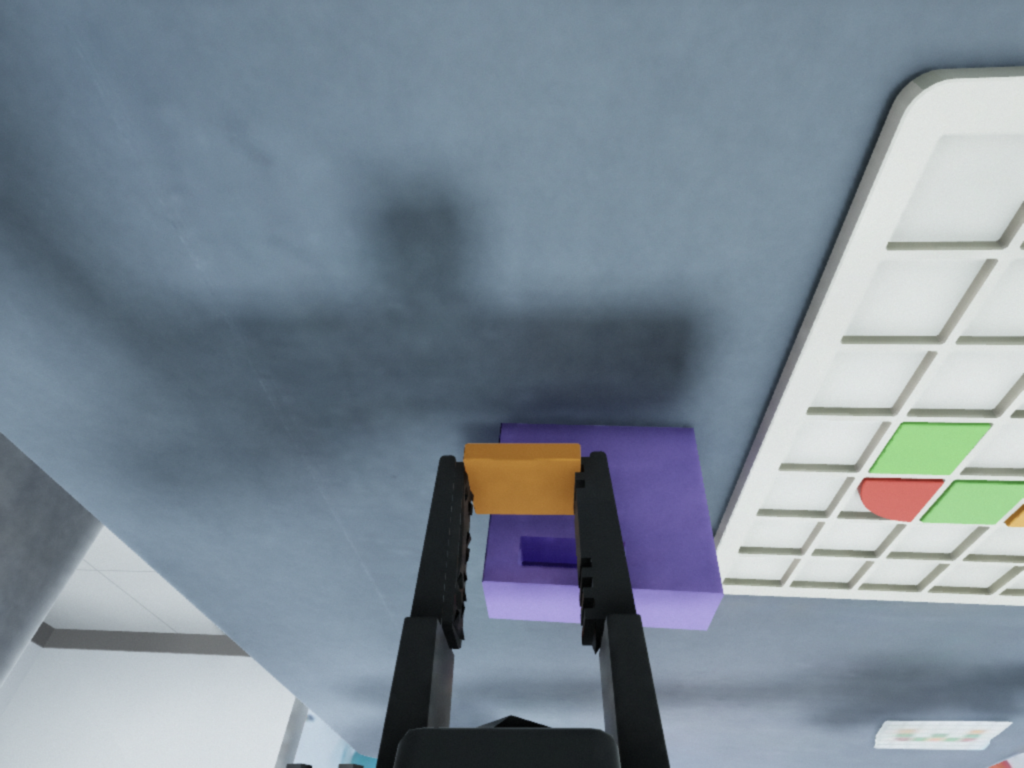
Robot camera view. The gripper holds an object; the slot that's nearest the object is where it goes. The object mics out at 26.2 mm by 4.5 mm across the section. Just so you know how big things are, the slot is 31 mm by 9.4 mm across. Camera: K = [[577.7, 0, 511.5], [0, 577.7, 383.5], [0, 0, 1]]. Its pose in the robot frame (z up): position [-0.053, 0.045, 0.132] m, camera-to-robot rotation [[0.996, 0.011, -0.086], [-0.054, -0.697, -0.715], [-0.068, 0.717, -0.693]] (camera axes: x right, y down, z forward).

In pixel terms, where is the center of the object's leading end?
(526, 507)

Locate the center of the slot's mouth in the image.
(571, 552)

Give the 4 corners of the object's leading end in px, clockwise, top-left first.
(476, 499), (577, 499), (577, 515), (475, 514)

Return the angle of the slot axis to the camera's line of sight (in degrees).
28.0 deg

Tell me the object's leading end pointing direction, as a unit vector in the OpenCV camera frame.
[0.06, 0.64, 0.77]

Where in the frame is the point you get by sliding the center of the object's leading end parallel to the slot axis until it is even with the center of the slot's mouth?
(529, 556)

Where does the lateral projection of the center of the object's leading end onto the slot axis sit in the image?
(574, 503)

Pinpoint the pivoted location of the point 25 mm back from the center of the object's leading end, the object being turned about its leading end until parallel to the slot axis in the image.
(522, 447)

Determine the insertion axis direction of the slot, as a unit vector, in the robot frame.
[0.00, -1.00, 0.00]

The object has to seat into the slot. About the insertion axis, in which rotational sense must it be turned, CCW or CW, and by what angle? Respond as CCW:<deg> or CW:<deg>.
CW:2.1

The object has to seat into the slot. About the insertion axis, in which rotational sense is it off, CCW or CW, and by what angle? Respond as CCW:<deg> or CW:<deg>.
CCW:2.1

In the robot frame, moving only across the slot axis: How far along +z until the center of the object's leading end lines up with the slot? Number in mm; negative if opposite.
-1.6

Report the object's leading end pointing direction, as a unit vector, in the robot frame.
[0.00, -1.00, -0.08]

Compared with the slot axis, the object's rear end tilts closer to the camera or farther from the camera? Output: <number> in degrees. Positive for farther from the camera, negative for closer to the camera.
-4.3

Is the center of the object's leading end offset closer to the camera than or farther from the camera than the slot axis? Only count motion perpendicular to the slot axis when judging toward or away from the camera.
Closer

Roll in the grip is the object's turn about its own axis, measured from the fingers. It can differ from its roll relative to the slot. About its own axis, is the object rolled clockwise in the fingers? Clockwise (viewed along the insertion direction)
Yes

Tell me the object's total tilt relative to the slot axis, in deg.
4.3 deg
